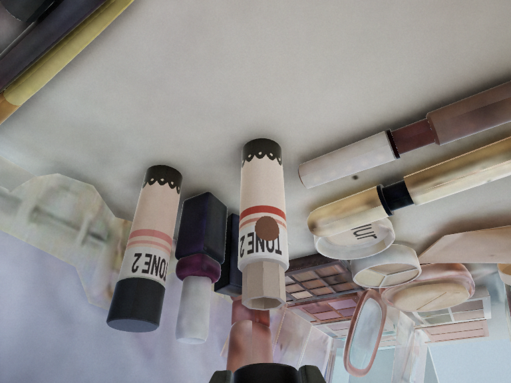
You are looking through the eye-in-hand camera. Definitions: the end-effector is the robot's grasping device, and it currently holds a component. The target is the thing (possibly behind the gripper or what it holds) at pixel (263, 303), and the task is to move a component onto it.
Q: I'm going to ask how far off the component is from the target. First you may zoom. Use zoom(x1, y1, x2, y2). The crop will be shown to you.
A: zoom(200, 233, 350, 383)
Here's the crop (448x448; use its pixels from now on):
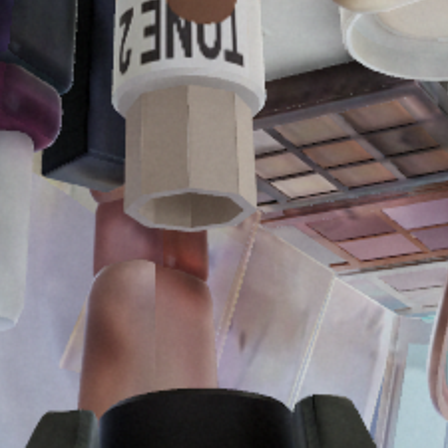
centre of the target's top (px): (190, 210)
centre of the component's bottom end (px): (197, 415)
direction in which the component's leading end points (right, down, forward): [-0.01, -0.73, 0.68]
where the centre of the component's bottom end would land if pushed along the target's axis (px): (193, 201)
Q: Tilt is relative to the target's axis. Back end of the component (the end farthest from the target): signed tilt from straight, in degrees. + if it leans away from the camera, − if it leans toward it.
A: -6°
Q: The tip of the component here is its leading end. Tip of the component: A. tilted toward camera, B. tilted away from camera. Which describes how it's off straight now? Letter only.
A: B
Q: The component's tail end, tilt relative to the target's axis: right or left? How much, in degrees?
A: right, 1°
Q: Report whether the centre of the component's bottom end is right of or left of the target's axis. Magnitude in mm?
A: right, 0.4 mm
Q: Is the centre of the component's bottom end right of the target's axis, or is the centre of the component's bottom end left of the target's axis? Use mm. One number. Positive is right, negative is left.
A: 0.4
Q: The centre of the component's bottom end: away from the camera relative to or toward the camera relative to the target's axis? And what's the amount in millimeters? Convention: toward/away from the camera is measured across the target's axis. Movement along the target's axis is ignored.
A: toward, 3.1 mm
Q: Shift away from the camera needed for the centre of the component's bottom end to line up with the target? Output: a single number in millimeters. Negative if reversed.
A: 3.1
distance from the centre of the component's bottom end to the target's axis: 3.2 mm
